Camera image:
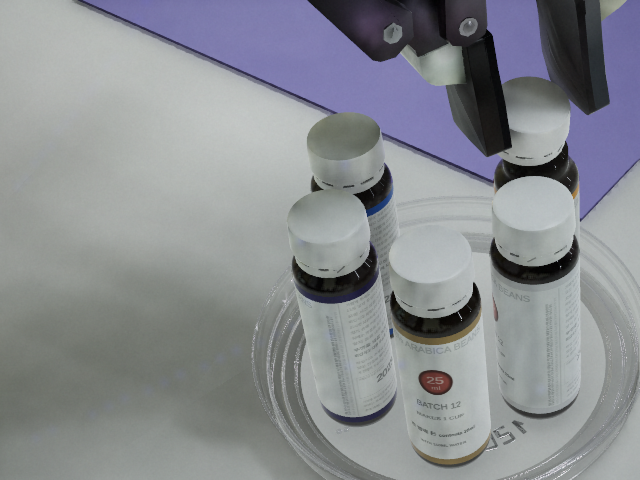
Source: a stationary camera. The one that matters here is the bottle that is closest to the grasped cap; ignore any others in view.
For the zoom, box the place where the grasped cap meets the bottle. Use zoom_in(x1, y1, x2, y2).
zoom_in(450, 60, 610, 220)
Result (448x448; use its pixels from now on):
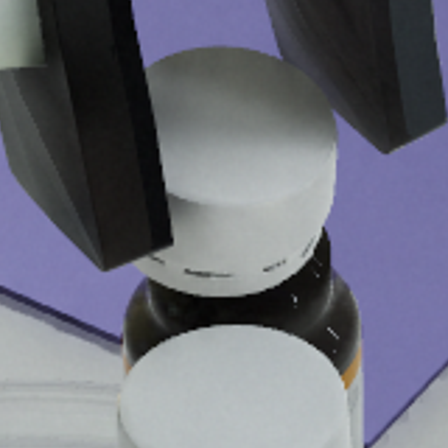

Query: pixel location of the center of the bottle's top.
(238, 251)

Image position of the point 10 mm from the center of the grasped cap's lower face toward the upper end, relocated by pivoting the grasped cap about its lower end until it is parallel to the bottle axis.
(211, 139)

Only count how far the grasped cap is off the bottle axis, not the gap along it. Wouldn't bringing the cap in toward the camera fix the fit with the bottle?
No

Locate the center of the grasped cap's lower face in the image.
(215, 217)

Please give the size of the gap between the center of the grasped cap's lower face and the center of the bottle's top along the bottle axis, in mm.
8 mm

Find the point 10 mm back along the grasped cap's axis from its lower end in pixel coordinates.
(222, 148)

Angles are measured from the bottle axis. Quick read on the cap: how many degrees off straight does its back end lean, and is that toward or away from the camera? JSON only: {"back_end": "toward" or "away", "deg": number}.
{"back_end": "toward", "deg": 8}

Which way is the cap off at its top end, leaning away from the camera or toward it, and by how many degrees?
Toward the camera, 8°

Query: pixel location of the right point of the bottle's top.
(331, 247)

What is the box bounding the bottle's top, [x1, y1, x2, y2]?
[146, 192, 330, 312]

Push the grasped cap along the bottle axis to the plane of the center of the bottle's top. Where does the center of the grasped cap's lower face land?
(217, 275)
